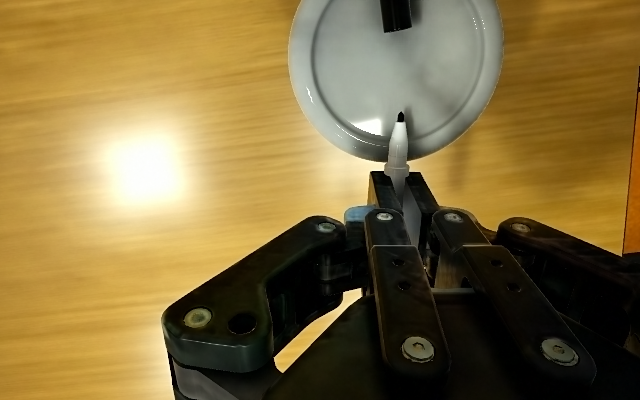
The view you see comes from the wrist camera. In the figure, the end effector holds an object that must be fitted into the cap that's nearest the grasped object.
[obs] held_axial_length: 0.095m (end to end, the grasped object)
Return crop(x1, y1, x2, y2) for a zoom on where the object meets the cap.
crop(290, 0, 490, 200)
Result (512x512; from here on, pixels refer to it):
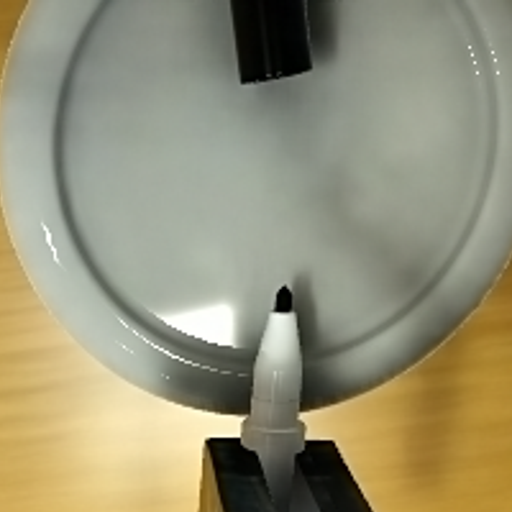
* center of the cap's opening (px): (276, 78)
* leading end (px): (285, 284)
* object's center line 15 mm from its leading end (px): (277, 384)
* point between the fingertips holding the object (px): (262, 493)
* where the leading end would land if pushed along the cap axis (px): (259, 81)
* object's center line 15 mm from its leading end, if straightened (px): (297, 384)

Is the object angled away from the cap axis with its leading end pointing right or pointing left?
right

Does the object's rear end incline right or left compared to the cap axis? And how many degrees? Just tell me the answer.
12° left

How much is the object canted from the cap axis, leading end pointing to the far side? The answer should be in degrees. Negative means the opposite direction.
-2
